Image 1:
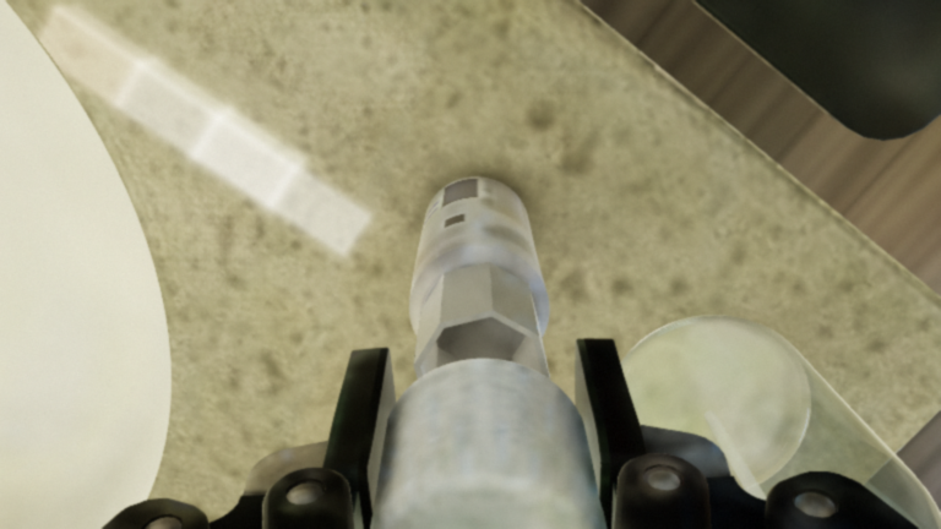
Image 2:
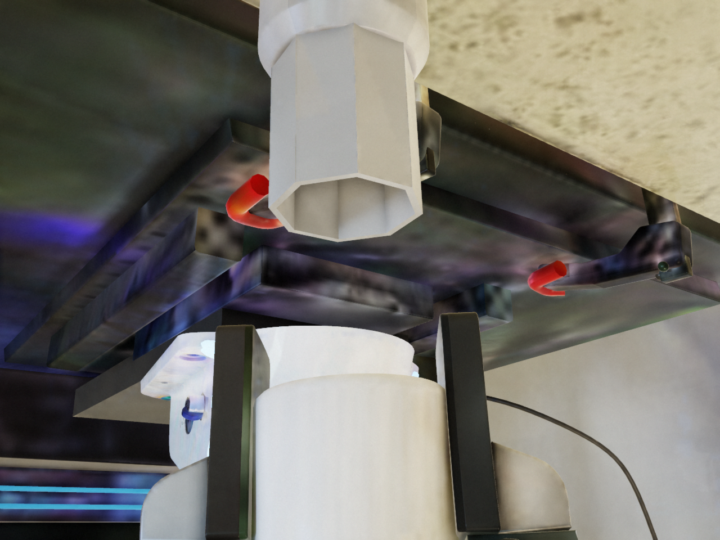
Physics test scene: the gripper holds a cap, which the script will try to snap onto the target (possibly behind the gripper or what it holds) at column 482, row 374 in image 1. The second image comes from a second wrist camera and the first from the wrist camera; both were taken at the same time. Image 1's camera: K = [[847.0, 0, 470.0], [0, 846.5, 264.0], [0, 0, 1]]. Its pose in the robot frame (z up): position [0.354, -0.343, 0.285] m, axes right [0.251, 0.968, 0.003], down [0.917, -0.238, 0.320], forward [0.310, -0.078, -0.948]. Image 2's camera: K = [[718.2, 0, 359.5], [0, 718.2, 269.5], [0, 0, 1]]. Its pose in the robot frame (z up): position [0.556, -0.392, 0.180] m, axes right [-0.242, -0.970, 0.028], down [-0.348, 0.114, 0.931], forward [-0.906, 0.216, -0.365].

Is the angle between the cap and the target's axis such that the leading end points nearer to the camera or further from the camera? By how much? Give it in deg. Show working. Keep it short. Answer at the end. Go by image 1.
If it were straight, the cap would be seen about 30° from end-on
It's seen about 32° from end-on
Its rear end leans 32 - 30 = 2° further from the camera, so its leading end points nearer to the camera
Answer: Nearer, 2 deg
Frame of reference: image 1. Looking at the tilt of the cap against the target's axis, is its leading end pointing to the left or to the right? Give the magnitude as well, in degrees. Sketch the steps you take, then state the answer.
Leading end at [485, 441]
20 mm back along its center line: [485, 510]
If it were straight, that would be at [487, 508]
The difference has a component of 2.6 px to the left
At about 6.47 px/mm, that's 2.6 / 6.47 = 0.4 mm
Its rear end leans asin(0.4 / 20) = 1° that way, so its leading end points to the right
Answer: Right, 1 deg
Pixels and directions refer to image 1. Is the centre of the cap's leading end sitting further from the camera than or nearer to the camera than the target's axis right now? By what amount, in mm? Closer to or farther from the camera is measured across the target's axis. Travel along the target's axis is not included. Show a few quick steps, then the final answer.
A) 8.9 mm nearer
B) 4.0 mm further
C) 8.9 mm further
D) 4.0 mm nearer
Image 1: leading end at [485, 441], target at [482, 374]
Image 2: leading end at [351, 393], target at [346, 210]
Let g be the gap along the axis, d the offset away from image 1's camera, and s the offset to the right in image 1
s ≈ 0.0 mm
In image 1 it looks 11.8 mm out along the axis: 0.44 g + 0.9 d = 11.8
In image 2 it looks 33.2 mm out along the axis: 0.9 g - 0.44 d + 0.02 s = 33.2
Solving: g = 34.9 mm, d = -4.0 mm
Answer: D
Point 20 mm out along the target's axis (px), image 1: [484, 419]
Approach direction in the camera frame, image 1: [0.00, -0.32, 0.95]
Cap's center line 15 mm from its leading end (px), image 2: [355, 479]
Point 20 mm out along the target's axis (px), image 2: [349, 308]
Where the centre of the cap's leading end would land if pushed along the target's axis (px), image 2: [347, 219]
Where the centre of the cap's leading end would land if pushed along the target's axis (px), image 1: [482, 357]
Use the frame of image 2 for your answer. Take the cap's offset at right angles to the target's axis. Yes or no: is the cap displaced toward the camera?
No
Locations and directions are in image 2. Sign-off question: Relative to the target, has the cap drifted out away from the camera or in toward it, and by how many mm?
Out away from the camera, 3.9 mm
